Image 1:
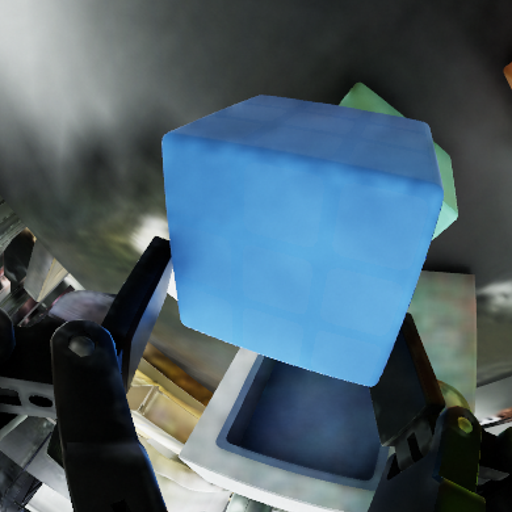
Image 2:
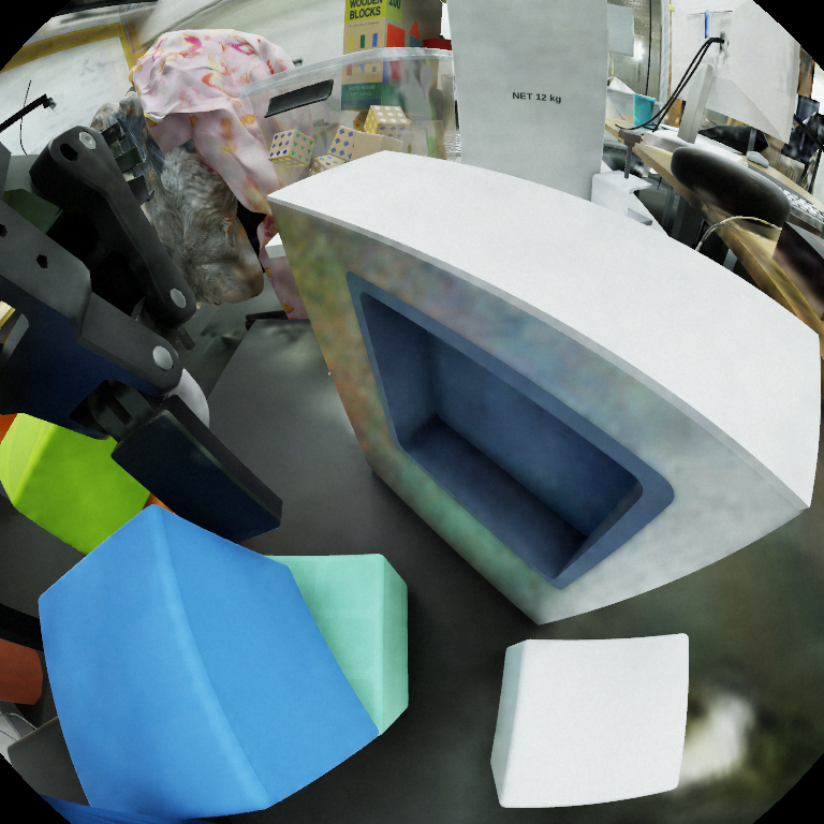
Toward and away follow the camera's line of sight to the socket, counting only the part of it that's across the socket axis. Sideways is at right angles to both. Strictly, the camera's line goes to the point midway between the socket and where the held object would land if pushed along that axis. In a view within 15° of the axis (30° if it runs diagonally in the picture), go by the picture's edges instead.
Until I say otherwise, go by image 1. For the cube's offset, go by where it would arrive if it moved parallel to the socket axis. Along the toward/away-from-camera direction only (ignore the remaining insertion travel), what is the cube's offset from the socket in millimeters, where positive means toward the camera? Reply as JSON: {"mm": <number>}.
{"mm": -7.1}
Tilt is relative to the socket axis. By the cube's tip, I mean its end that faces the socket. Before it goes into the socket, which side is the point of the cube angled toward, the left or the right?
It's angled toward the left.
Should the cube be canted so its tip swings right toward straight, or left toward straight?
Right
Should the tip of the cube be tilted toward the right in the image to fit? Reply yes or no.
yes
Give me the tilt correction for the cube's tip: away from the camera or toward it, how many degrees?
Away from the camera, 2°
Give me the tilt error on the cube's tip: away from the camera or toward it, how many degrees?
Toward the camera, 2°
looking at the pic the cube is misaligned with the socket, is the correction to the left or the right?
to the left
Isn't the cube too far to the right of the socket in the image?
Yes
